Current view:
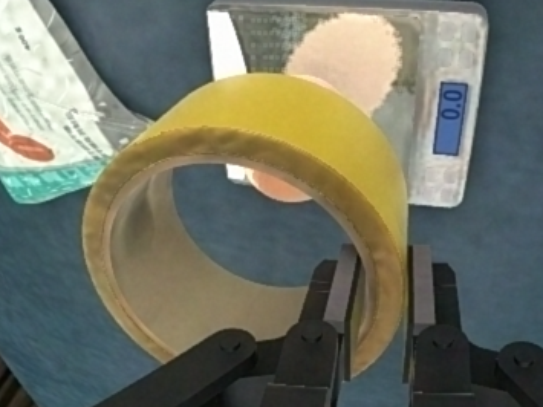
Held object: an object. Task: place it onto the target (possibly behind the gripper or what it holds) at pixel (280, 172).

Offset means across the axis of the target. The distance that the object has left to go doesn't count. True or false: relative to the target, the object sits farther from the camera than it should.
True

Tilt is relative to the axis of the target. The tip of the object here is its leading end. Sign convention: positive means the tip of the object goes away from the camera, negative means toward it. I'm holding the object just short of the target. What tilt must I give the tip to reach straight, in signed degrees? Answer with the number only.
-12.7

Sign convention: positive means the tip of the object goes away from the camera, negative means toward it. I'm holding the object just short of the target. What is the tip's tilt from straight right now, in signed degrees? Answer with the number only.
12.7

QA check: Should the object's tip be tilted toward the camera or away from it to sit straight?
The tip should be tilted 12.7° toward the camera.

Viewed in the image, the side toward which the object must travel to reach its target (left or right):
Left
